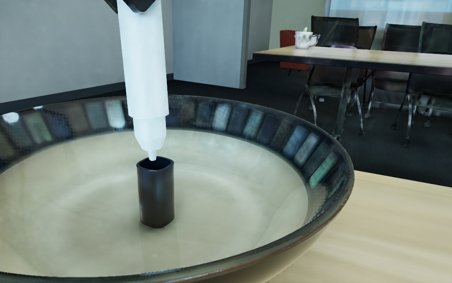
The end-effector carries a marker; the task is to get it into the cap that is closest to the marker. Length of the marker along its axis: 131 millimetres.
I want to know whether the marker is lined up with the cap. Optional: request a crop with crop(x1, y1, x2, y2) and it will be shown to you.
crop(90, 70, 200, 180)
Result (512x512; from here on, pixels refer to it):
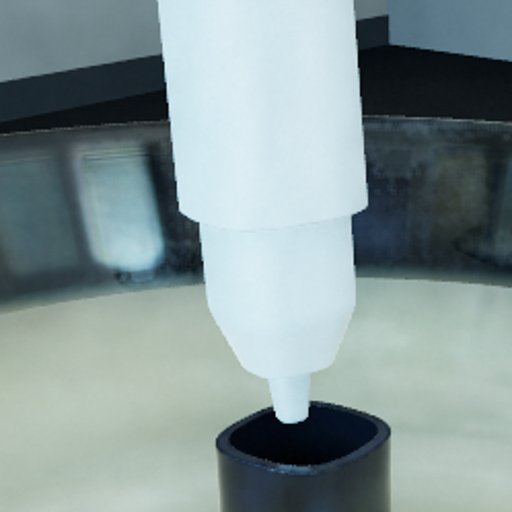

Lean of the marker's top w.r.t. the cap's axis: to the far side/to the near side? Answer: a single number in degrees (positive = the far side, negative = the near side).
1

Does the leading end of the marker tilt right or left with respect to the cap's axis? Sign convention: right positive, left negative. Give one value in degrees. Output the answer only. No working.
2

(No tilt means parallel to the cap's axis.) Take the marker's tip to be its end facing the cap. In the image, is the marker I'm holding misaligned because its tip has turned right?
Yes

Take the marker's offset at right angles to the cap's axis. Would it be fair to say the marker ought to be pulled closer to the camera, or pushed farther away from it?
pushed

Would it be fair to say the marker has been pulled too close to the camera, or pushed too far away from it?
pulled

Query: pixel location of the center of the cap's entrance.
[304, 434]

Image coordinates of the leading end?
[292, 421]

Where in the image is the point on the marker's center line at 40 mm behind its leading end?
[262, 67]

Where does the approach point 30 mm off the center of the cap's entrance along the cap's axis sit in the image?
[293, 181]

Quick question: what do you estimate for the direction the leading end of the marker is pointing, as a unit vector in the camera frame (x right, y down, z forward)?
[0.00, 0.94, 0.33]

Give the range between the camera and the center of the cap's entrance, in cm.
17.1 cm

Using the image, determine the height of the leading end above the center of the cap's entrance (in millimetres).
2 mm

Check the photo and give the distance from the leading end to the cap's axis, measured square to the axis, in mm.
2 mm
